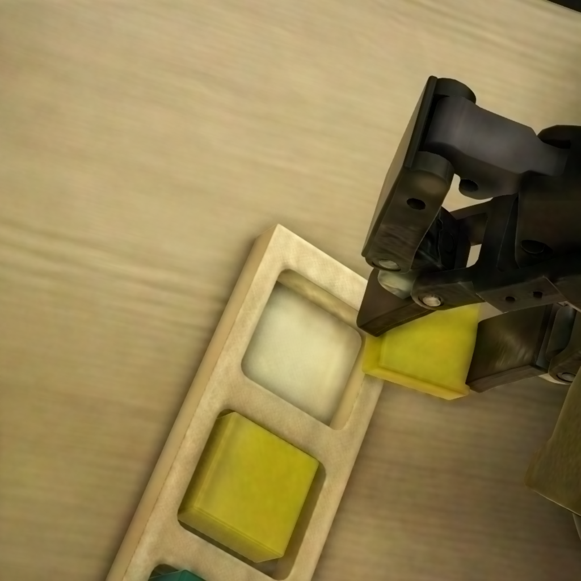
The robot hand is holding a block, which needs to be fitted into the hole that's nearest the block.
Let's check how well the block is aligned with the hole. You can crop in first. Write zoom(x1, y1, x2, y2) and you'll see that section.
zoom(140, 90, 500, 450)
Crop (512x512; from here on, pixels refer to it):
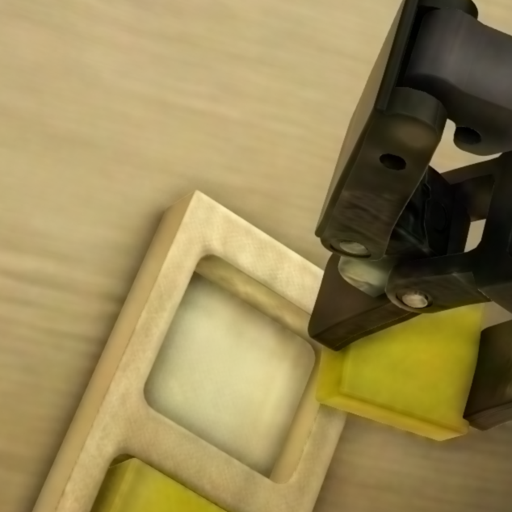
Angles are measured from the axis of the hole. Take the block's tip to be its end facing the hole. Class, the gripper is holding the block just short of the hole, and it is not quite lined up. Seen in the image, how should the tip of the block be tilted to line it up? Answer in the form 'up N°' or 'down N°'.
down 2°
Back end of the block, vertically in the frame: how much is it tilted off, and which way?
2°, down
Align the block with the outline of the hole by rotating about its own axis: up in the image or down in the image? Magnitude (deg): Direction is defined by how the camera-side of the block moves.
up, 14°
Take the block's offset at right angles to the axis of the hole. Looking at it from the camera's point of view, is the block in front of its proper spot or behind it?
behind
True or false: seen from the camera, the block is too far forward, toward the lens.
False
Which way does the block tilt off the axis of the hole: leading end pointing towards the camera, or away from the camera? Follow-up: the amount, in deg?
away, 1°
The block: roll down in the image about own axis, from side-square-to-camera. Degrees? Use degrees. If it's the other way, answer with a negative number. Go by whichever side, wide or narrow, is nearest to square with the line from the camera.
-32
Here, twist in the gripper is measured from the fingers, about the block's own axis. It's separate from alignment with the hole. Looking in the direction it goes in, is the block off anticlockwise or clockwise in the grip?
anticlockwise
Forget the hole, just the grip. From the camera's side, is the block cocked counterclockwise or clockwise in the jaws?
counterclockwise
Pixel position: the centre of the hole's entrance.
(245, 367)
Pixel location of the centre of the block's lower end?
(387, 351)
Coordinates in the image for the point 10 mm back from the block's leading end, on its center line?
(413, 342)
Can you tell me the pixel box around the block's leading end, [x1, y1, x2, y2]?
[312, 258, 458, 442]
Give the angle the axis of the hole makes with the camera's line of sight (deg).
33°
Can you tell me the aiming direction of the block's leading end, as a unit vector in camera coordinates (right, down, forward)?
[-0.49, 0.22, 0.85]
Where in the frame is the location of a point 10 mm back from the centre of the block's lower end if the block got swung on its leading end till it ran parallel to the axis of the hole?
(413, 340)
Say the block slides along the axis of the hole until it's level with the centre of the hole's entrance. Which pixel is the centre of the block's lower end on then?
(333, 373)
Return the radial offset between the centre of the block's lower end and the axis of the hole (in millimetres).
22 mm
